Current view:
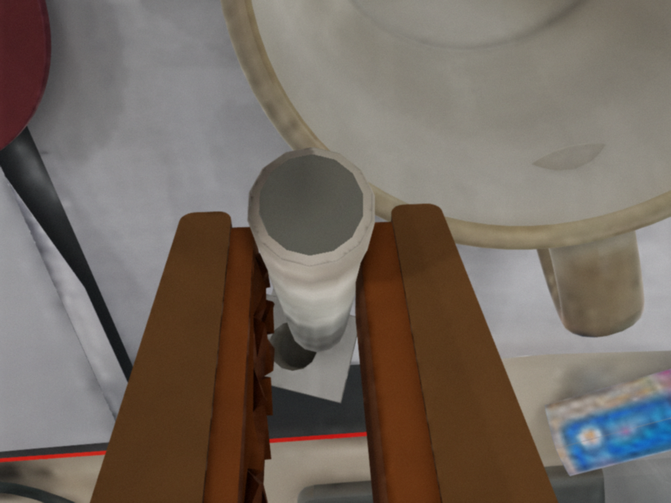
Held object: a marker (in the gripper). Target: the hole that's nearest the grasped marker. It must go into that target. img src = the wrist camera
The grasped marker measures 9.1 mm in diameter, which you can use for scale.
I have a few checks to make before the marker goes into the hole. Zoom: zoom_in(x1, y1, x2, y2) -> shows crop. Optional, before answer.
zoom_in(230, 230, 410, 410)
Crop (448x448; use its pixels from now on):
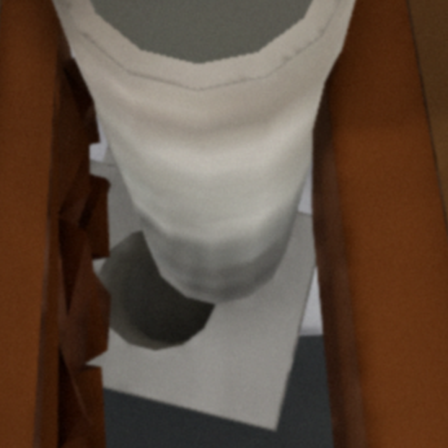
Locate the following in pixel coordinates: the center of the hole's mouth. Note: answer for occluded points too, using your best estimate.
[157, 288]
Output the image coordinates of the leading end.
[218, 235]
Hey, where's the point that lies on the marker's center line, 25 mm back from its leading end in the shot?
[214, 172]
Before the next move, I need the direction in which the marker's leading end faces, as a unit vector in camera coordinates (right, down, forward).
[-0.02, 0.23, 0.97]
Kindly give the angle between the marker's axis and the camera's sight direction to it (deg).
7
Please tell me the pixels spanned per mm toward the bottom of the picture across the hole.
12.3
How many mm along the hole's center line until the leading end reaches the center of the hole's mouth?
Hard to tell when looking along the axis: probably 22 to 38 mm. A look from the side would settle it.
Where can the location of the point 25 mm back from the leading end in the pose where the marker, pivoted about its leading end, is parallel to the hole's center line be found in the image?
[215, 210]
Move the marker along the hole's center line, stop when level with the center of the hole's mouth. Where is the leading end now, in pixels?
[220, 253]
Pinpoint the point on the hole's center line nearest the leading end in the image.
[138, 279]
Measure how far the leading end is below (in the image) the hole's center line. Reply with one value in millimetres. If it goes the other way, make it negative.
-2.9
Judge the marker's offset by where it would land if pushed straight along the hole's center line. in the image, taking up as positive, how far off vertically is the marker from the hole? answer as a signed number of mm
+2.9 mm
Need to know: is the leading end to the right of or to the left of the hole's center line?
Right
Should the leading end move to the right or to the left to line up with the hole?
Left
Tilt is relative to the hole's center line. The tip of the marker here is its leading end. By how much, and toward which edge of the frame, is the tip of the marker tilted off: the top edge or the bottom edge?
4° toward the bottom edge
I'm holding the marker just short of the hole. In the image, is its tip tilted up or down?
Down
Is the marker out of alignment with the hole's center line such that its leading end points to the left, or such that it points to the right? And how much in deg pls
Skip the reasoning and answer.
0°
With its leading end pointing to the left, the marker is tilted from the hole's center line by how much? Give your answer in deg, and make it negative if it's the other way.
0
